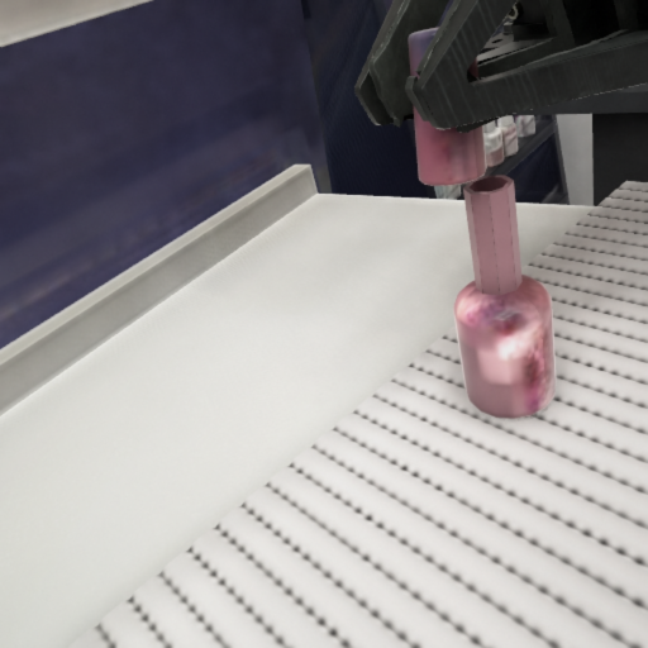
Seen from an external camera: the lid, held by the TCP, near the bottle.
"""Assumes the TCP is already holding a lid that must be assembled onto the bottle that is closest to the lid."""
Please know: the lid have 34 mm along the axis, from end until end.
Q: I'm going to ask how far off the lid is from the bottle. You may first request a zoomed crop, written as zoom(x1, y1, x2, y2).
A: zoom(350, 90, 550, 290)
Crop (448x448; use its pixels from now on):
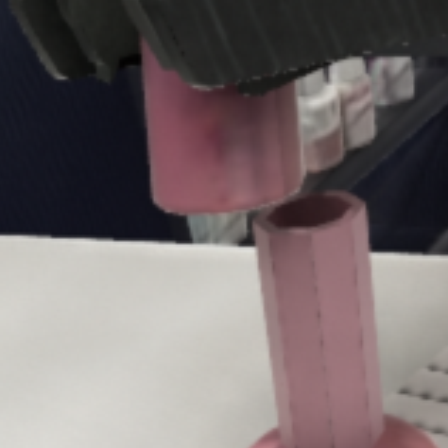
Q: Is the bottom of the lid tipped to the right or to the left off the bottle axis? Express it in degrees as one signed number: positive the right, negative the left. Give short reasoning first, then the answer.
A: Bottom at [229, 196]
10 mm back along its center line: [221, 103]
If it were straight, that would be at [217, 107]
The difference has a component of 4.6 px to the right
At about 9.71 px/mm, that's 4.6 / 9.71 = 0.5 mm
Its rear end leans asin(0.5 / 10) = 3° that way, so its bottom points to the left
Answer: -3
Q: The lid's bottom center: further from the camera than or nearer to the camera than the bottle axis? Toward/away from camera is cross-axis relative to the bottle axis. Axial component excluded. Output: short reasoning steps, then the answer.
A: Bottom at [229, 196], bottle at [308, 212]
Gap along the axis ≈ 5.5 mm
Pushed straight on, it lands at [235, 242]
Its miss has a component of 18.5 px nearer to the camera
Scale that way ≈ 3.43 px/mm
Offset = 18.5 / 3.43 = 5.4 mm
Answer: Nearer
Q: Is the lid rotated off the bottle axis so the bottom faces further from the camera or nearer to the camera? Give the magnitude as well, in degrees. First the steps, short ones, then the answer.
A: If it were straight, the lid would be seen about 69° from end-on
It's seen about 76° from end-on
Its rear end leans 76 - 69 = 7° further from the camera, so its bottom points nearer to the camera
Answer: Nearer, 7 degrees
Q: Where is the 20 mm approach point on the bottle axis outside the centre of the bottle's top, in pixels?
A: [289, 34]
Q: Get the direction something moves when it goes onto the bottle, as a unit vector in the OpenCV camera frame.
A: [0.24, 0.82, 0.52]
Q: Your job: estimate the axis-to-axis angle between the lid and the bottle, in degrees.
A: 7 degrees
